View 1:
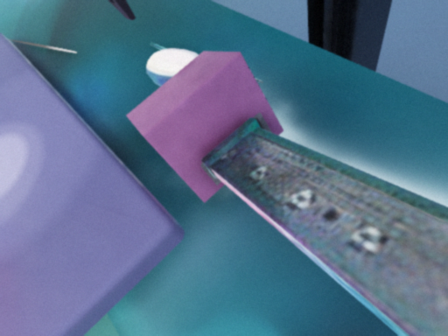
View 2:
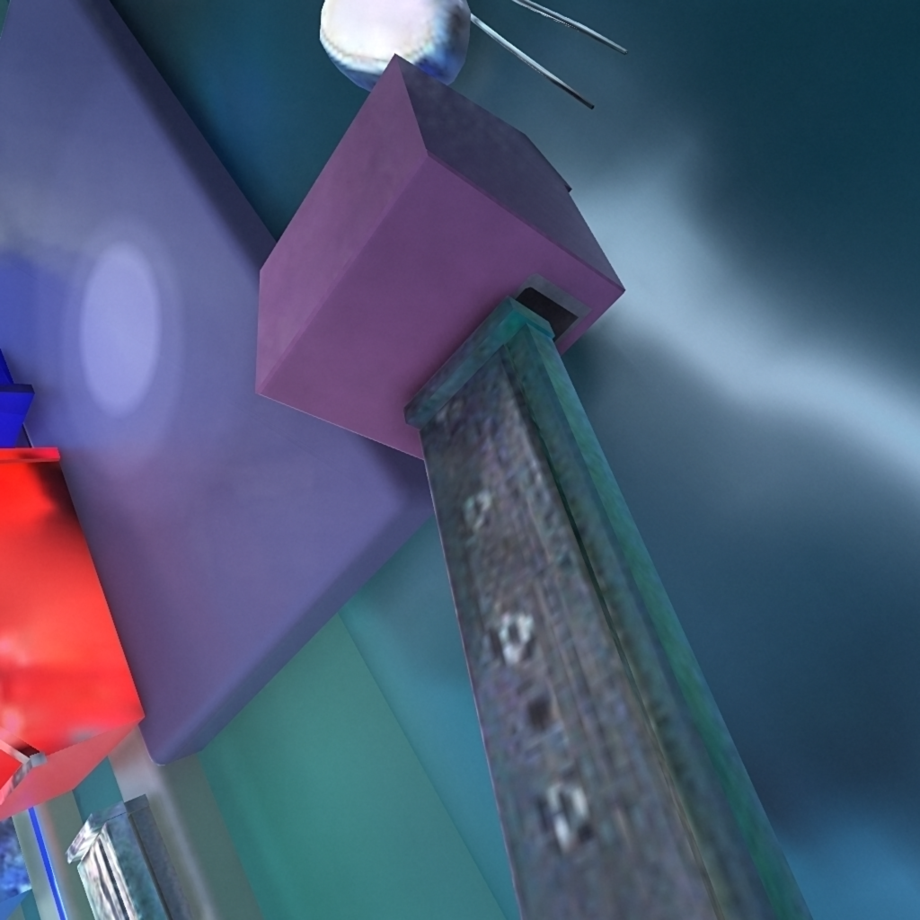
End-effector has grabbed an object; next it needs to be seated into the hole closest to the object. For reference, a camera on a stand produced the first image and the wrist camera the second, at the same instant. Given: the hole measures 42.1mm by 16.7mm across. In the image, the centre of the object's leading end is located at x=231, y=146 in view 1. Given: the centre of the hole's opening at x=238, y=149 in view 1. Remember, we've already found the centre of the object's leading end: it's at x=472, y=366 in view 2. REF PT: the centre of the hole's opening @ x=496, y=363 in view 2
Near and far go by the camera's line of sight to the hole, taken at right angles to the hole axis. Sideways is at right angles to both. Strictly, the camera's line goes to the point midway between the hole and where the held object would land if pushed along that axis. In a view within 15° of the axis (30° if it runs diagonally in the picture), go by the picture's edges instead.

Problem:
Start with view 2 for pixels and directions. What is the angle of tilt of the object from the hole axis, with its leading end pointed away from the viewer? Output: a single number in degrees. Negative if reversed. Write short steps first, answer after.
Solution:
Leading end at x=472, y=366
50 mm back along its center line: x=523, y=529
If it were straight, that would be at x=519, y=529
The difference has a component of 1.3 px away from the viewer
At about 2.96 px/mm, that's 1.3 / 2.96 = 0.4 mm
Its tail end leans asin(0.4 / 50) = 0° that way
Answer: 0
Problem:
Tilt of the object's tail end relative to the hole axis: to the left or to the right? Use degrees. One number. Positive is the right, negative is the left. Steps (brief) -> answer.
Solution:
Leading end at x=472, y=366
50 mm back along its center line: x=523, y=529
If it were straight, that would be at x=519, y=529
The difference has a component of 3.9 px to the right
At about 5.14 px/mm, that's 3.9 / 5.14 = 0.8 mm
Its tail end leans asin(0.8 / 50) = 1° that way, so its leading end points to the left
Answer: 1
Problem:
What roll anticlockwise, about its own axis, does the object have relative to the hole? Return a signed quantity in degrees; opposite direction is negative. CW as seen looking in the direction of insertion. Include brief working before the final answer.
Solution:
Across its leading end, its midline runs from x=422, y=417 to x=527, y=308
Matched to the hole, that would run from x=424, y=418 to x=525, y=306
So it's rolled about 2° clockwise
Answer: -2
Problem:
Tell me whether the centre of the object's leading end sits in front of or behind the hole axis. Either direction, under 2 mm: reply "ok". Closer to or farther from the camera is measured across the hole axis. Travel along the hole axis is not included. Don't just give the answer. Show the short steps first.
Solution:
View 2: leading end at x=472, y=366, hole at x=496, y=363
View 1: leading end at x=231, y=146, hole at x=238, y=149
Let g be the gap along the axis, d the offset away from view 2's camera, and s the offset to the right in view 2
s ≈ -5.8 mm
In view 2 it looks -1.2 mm out along the axis: 0.66 g + 0.75 d + 0.02 s = -1.2
In view 1 it looks 0.6 mm across the axis (down is positive): 0.84 d - 0.54 s = 0.6
Solving: g = 1.8 mm, d = -3.0 mm
Answer: in front
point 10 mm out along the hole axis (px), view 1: x=246, y=154
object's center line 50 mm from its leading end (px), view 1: x=282, y=177
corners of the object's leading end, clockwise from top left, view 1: x=199, y=159, x=250, y=116, x=260, y=134, x=212, y=175
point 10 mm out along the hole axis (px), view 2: x=505, y=390
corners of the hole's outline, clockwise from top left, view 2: x=528, y=285, x=578, y=317, x=469, y=428, x=419, y=406
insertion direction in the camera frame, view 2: [-0.17, -0.73, 0.67]
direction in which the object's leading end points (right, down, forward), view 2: [-0.19, -0.73, 0.66]
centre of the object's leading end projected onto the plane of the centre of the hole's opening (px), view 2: x=470, y=361
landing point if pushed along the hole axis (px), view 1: x=230, y=145
